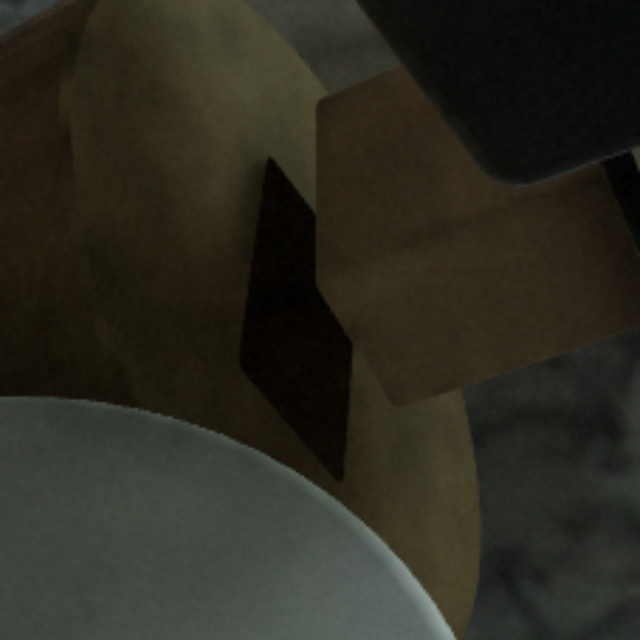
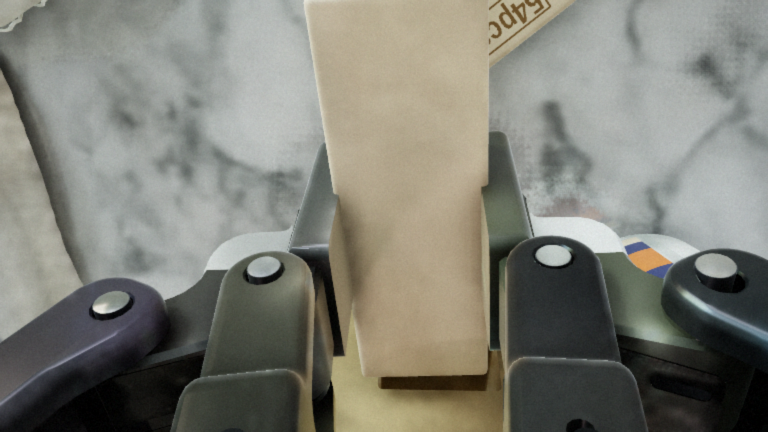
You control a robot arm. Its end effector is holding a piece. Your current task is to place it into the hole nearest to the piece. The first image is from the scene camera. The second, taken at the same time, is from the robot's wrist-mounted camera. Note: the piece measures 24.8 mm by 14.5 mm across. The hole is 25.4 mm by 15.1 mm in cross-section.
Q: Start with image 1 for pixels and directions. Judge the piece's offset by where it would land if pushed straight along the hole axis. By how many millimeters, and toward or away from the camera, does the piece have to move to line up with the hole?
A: 1.6 mm toward the camera.

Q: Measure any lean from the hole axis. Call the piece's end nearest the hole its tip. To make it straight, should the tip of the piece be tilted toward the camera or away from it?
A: The tip should be tilted 7° away from the camera.

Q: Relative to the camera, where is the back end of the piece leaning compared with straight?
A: Away from the camera

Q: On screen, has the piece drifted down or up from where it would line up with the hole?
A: Up

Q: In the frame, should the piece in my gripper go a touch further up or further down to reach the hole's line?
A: down
